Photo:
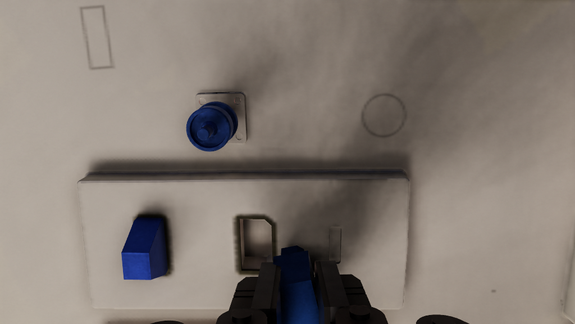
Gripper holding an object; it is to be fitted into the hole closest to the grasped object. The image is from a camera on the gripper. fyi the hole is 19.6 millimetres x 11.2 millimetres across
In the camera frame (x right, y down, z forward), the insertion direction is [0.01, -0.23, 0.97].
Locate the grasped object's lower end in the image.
x=296, y=266
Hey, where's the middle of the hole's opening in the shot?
x=256, y=245
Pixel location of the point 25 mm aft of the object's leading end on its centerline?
x=298, y=310
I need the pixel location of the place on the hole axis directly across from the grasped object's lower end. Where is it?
x=255, y=247
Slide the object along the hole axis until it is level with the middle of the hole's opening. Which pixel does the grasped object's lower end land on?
x=296, y=264
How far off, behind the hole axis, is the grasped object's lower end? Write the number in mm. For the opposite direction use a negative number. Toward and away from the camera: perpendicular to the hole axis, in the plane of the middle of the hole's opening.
6
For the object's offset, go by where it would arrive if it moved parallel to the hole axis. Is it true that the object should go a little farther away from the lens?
No
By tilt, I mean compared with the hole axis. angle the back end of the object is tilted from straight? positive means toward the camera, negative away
-6°
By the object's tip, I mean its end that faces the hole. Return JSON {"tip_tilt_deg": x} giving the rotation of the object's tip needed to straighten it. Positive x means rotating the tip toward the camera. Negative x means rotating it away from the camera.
{"tip_tilt_deg": -6}
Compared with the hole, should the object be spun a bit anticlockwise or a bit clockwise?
clockwise
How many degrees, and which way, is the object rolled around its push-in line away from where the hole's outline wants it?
12° counterclockwise.
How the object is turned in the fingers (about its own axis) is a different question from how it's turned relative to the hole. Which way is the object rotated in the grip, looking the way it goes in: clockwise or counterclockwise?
counterclockwise
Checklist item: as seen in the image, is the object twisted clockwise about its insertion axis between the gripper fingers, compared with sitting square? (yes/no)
No
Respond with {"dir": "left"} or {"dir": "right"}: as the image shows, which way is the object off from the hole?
{"dir": "right"}
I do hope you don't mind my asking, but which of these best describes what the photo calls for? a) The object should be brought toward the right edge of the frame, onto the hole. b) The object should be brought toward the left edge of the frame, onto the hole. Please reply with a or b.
b
